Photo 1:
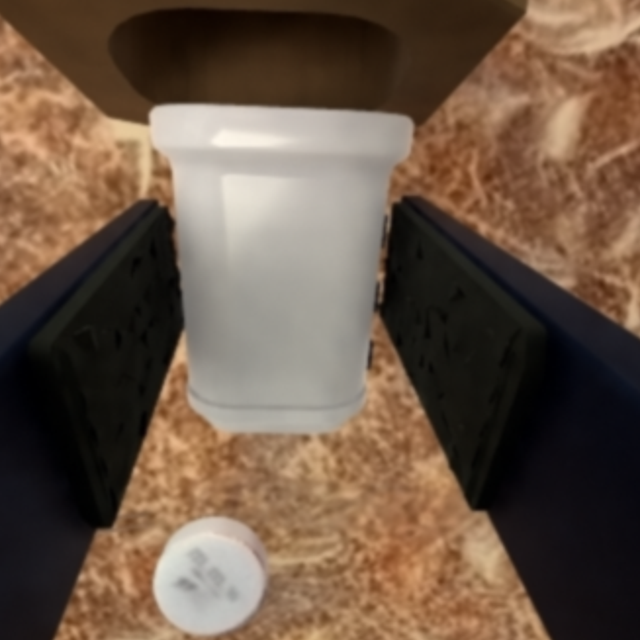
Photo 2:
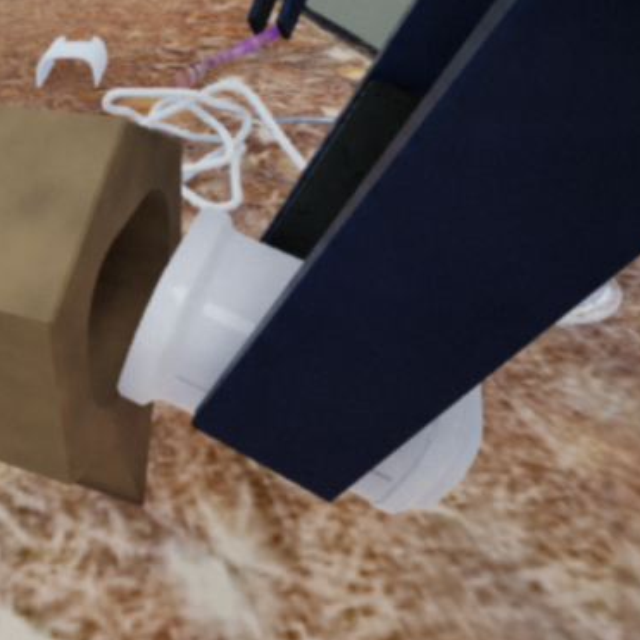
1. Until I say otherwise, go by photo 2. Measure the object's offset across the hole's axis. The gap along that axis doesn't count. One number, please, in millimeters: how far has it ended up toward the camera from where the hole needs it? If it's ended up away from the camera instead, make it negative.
-4 mm

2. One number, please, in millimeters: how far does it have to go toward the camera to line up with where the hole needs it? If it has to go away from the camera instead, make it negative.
+4 mm

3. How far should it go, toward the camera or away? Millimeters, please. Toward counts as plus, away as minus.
+4 mm

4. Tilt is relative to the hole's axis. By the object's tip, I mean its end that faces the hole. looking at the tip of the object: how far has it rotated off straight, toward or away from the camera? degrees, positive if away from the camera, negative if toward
-10°

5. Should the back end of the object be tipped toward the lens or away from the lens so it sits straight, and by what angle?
Toward the lens, 10°

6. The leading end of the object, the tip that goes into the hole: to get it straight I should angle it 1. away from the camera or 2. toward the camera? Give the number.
1

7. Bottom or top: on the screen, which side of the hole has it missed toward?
top

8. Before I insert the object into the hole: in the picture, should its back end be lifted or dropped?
Lifted

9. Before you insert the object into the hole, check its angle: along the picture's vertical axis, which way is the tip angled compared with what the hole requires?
Up

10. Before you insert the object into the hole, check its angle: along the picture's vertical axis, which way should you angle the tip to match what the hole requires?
Down
